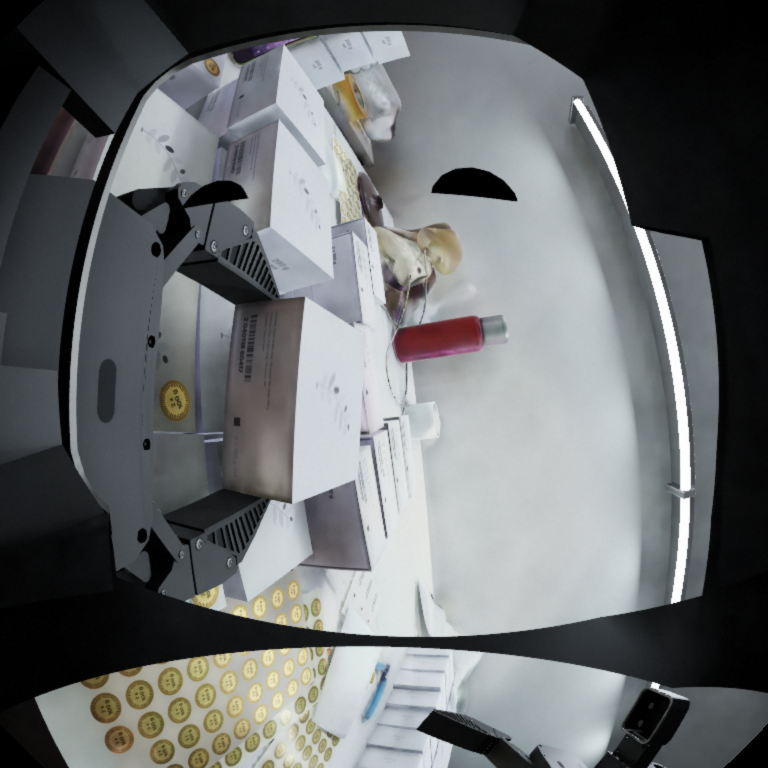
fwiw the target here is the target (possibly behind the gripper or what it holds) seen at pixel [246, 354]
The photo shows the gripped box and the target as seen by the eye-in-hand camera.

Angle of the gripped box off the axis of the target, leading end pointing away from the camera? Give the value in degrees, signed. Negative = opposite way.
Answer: 1.7

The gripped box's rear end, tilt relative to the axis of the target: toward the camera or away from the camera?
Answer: toward

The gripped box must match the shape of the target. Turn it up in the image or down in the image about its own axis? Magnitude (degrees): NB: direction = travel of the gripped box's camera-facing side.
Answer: down, 1.4°

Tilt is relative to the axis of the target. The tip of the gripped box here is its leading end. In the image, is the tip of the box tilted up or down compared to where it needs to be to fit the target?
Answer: up

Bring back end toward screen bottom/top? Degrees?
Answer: Toward screen top, 9.0°

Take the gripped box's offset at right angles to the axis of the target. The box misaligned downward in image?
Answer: Yes

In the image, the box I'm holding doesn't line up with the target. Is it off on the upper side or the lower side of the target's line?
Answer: lower
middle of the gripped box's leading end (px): (270, 400)
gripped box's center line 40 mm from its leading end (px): (325, 403)
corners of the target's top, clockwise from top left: (202, 263), (279, 300), (287, 428), (202, 433)
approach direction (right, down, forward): [-0.95, 0.14, 0.29]
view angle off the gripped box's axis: 54.2°
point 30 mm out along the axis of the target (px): (282, 345)
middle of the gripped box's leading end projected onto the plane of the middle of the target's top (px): (252, 402)
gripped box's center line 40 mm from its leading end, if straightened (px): (325, 392)
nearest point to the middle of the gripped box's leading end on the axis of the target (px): (264, 349)
